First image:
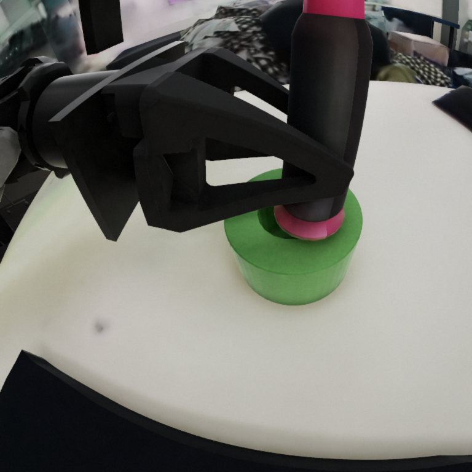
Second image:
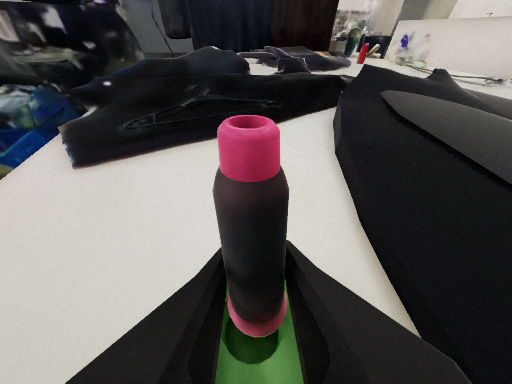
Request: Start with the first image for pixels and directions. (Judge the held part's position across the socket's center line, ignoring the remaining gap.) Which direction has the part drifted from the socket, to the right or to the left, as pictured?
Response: It has drifted to the right.
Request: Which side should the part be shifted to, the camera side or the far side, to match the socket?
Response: The far side, 4.2 mm.
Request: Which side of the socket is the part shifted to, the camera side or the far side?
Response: The camera side, 4.2 mm.
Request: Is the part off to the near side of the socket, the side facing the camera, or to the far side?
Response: near
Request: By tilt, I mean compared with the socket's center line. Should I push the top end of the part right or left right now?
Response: Left
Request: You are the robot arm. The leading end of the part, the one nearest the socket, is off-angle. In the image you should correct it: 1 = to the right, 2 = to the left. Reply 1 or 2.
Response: 1
